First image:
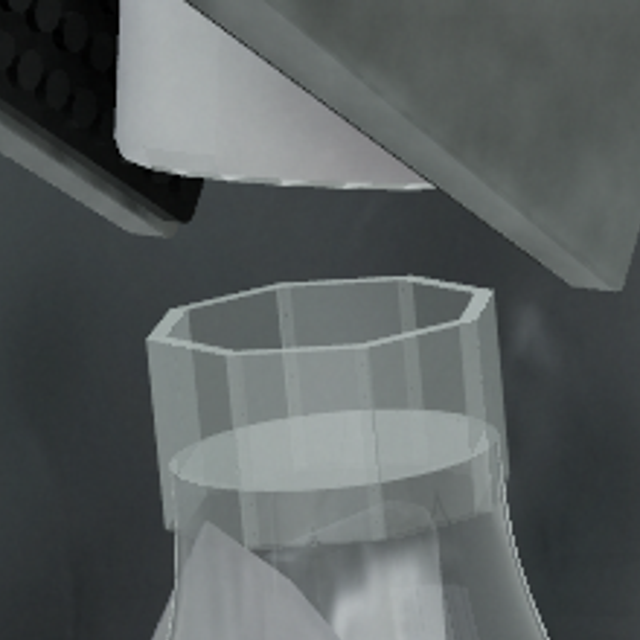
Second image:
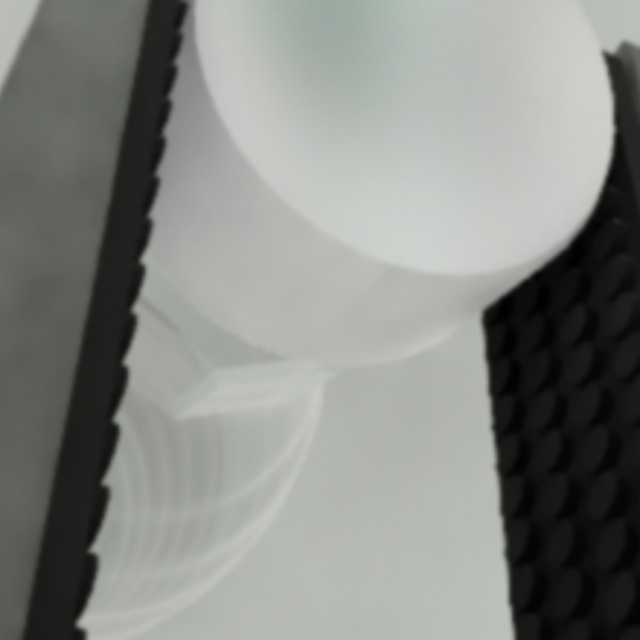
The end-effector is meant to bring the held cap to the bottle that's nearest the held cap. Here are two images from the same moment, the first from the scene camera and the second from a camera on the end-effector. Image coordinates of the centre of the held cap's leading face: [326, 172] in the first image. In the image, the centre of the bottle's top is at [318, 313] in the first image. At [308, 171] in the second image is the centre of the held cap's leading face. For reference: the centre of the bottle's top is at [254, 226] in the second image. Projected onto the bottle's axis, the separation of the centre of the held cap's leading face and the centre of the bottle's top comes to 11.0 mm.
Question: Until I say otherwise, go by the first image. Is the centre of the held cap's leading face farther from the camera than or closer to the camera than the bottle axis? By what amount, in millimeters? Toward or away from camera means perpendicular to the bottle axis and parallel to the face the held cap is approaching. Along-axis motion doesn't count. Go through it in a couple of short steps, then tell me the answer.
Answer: The first image: leading end at [326, 172], bottle at [318, 313]
The second image: leading end at [308, 171], bottle at [254, 226]
Let g be the gap along the axis, d the offset away from the first image's camera, and s the offset to the right in the first image
s ≈ 1.5 mm
In the first image it looks 10.9 mm out along the axis: 0.98 g + 0.2 d = 10.9
In the second image it looks -0.1 mm across the axis (down is positive): -0.89 d + 0.45 s = -0.1
Solving: g = 10.9 mm, d = 0.9 mm
=> farther, 0.9 mm

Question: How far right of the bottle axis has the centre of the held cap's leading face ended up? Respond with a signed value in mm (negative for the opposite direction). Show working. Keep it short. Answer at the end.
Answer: Leading end at [326, 172], bottle at [318, 313]
Gap along the axis ≈ 11.0 mm
Pushed straight on, it lands at [337, 309]
Its miss has a component of 19.3 px right
Scale that way ≈ 12.76 px/mm
Offset = 19.3 / 12.76 = 1.5 mm
=> 1.5

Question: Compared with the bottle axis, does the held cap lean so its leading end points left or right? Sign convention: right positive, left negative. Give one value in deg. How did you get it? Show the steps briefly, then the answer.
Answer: Leading end at [326, 172]
10 mm back along its center line: [332, 43]
If it were straight, that would be at [315, 45]
The difference has a component of 17.1 px right
At about 12.88 px/mm, that's 17.1 / 12.88 = 1.3 mm
Its tail end leans asin(1.3 / 10) = 7° that way, so its leading end points left
=> -7

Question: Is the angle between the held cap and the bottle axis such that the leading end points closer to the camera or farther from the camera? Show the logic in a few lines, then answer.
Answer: If it were straight, the held cap would be seen about 80° from end-on
It's seen about 85° from end-on
Its tail end leans 85 - 80 = 5° farther from the camera, so its leading end points closer to the camera
=> closer
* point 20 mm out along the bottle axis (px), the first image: [297, 61]
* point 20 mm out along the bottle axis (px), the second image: [333, 149]
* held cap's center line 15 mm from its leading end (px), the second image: [393, 81]
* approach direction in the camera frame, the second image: [-0.33, 0.31, 0.89]
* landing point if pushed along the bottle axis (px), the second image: [267, 212]

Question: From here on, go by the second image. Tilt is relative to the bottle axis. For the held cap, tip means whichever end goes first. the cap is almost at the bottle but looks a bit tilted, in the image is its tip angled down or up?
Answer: its tip is angled down.

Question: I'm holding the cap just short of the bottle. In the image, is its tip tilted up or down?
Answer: Down
